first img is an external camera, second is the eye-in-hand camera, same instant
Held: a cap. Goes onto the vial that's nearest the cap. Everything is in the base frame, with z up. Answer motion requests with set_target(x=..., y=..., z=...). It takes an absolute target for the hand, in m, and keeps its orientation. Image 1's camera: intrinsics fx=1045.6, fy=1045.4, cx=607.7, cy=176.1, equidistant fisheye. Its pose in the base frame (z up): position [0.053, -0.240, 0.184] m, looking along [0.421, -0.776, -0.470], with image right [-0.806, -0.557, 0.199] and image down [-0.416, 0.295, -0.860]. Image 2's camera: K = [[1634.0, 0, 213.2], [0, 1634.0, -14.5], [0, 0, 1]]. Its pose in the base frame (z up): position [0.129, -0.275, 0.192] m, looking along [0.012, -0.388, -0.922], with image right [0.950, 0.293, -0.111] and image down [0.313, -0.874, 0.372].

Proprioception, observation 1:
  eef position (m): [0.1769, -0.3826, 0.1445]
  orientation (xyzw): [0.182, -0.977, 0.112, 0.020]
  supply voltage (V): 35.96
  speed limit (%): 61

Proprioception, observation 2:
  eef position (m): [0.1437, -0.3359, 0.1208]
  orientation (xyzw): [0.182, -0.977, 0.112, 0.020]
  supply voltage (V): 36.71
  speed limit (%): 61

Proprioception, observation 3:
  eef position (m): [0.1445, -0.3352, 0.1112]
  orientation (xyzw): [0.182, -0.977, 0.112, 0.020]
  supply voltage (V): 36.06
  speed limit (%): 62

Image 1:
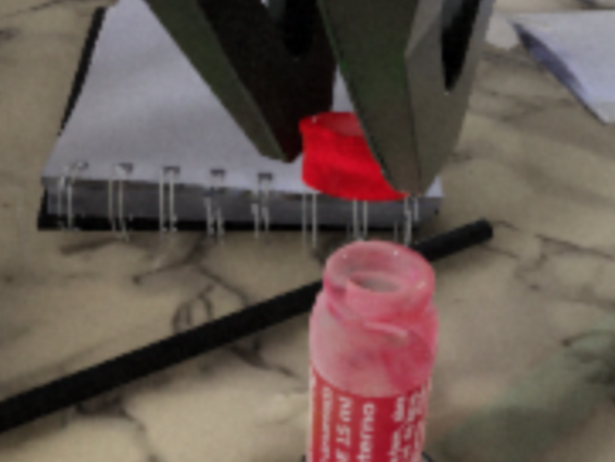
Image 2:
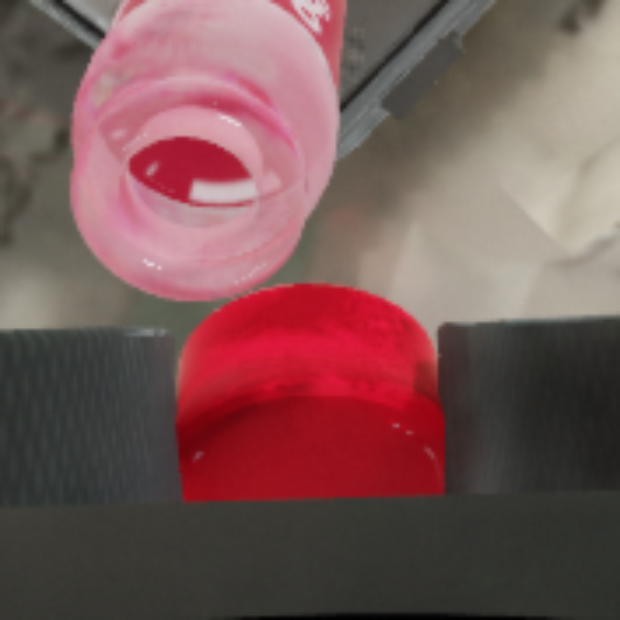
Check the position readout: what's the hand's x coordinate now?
0.1445 m
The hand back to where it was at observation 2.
set_target(x=0.1437, y=-0.3359, z=0.1208)
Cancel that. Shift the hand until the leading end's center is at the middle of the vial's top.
set_target(x=0.1343, y=-0.3310, z=0.1040)
